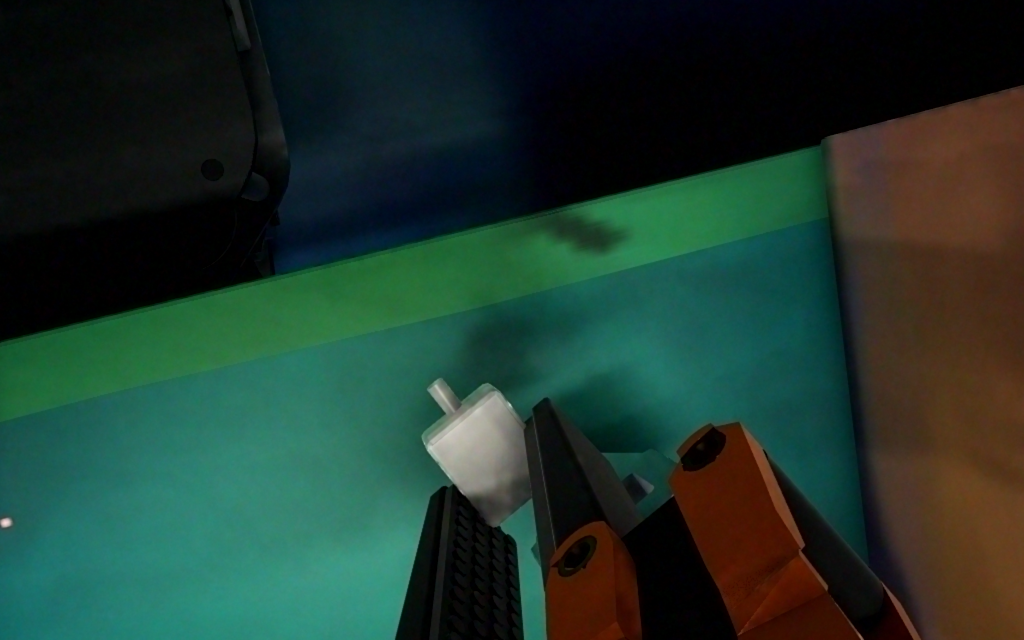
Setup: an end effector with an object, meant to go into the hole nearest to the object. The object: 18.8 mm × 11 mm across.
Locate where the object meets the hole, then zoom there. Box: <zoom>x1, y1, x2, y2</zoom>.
<zoom>400, 280, 740, 620</zoom>
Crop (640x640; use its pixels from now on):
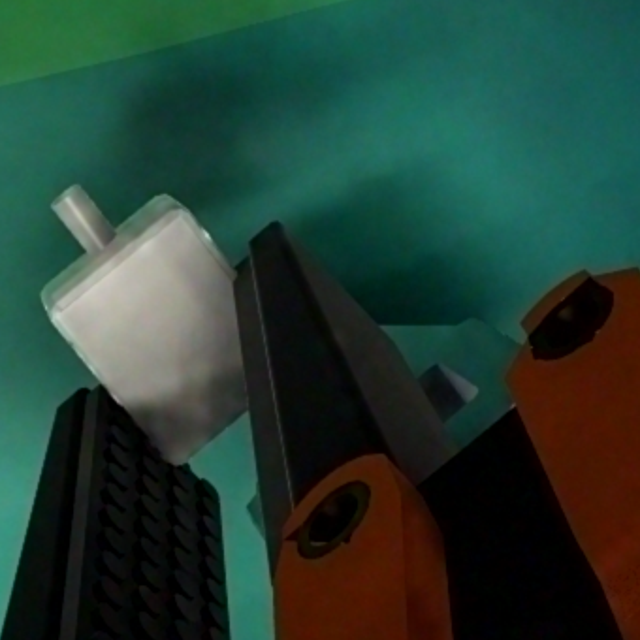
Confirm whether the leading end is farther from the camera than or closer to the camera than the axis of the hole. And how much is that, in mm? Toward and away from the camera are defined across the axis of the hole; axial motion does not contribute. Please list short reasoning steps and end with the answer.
Leading end at [231, 405], hole at [387, 435]
Gap along the axis ≈ 15.0 mm
Pushed straight in, it lands at [309, 503]
Its miss has a component of 3.4 px closer to the camera
Scale that way ≈ 3.73 px/mm
Offset = 3.4 / 3.73 = 0.9 mm
Final answer: closer, 0.9 mm
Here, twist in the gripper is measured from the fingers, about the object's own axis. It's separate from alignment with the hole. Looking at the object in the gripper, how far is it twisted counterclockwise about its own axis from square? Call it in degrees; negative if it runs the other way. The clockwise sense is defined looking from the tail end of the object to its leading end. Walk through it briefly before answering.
Across its leading end, its midline runs from [166, 459] to [295, 351]
Square in the fingers, that would run from [164, 451] to [299, 358]
So it's rolled about 14° counterclockwise
Final answer: 14
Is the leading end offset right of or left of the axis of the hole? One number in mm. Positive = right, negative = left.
-11.9
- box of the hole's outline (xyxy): [299, 361, 481, 517]
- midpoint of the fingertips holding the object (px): [228, 390]
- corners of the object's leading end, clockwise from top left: [158, 444], [283, 340], [309, 363], [175, 475]
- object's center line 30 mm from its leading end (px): [68, 199]
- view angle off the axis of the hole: 66°
